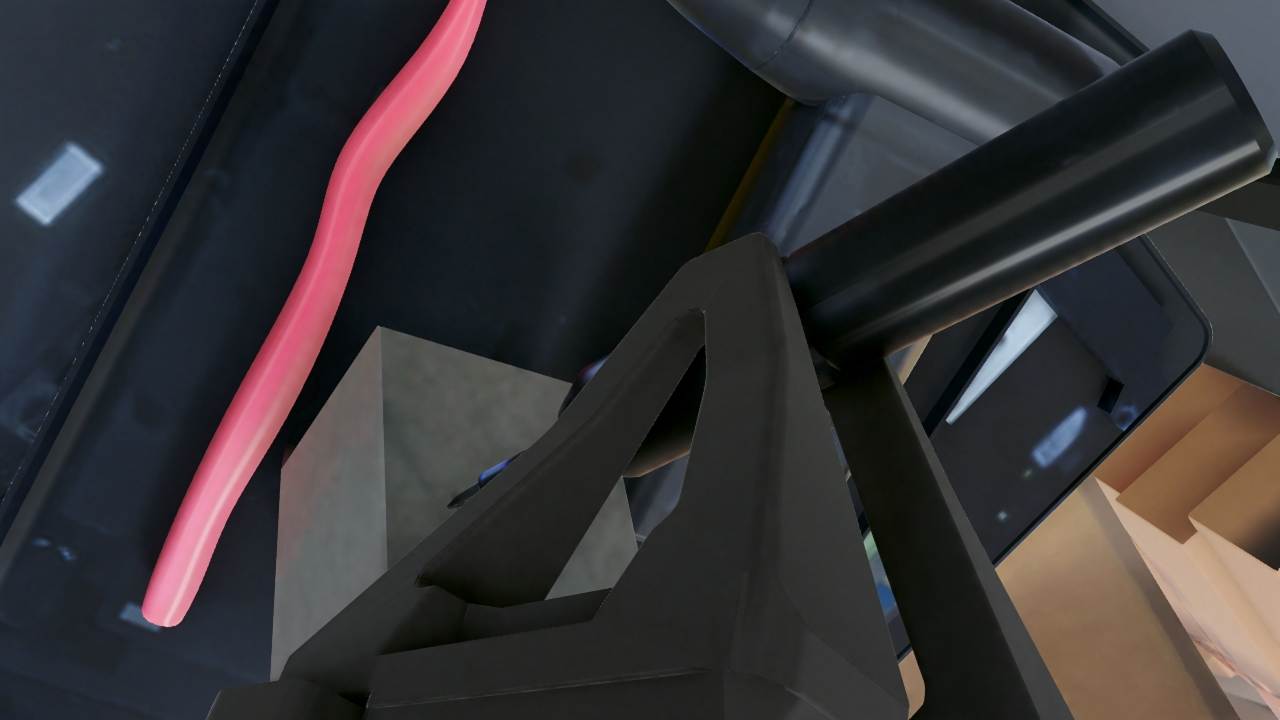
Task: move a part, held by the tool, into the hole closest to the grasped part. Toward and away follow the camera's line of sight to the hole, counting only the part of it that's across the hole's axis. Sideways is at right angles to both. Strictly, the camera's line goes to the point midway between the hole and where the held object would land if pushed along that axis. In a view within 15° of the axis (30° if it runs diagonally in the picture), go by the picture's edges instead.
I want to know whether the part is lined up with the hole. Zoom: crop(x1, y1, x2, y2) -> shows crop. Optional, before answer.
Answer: crop(380, 450, 510, 580)
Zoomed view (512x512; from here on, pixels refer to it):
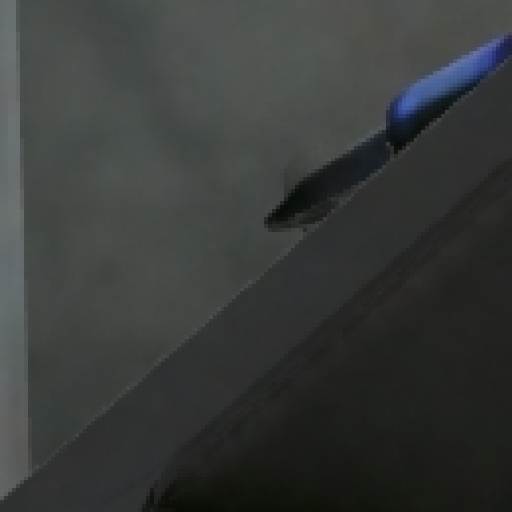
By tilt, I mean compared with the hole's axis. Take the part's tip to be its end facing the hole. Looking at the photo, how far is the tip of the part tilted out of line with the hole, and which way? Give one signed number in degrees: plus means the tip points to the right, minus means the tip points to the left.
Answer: -16°
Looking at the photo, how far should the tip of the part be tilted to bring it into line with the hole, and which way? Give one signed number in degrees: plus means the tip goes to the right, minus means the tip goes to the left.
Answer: 16°
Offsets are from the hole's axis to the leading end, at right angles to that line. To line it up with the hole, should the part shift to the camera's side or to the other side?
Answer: the other side
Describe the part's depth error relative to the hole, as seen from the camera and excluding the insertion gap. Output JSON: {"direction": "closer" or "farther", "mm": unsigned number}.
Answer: {"direction": "closer", "mm": 5}
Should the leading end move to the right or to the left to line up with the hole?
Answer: right
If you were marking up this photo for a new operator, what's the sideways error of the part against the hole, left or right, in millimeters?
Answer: Left, 2 mm
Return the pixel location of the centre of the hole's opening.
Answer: [341, 200]
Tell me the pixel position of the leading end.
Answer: [271, 224]
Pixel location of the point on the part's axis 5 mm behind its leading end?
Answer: [349, 183]
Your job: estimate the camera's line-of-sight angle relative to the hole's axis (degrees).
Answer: 45°
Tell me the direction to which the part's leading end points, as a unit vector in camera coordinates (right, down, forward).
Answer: [-0.76, 0.42, 0.49]
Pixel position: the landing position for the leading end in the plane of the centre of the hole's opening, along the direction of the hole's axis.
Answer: [255, 242]
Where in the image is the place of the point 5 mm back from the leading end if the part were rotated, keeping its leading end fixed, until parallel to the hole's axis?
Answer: [325, 161]
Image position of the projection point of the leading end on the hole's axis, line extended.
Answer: [357, 182]
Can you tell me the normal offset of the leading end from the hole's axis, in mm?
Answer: 6 mm
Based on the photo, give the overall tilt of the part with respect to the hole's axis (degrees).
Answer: 16°
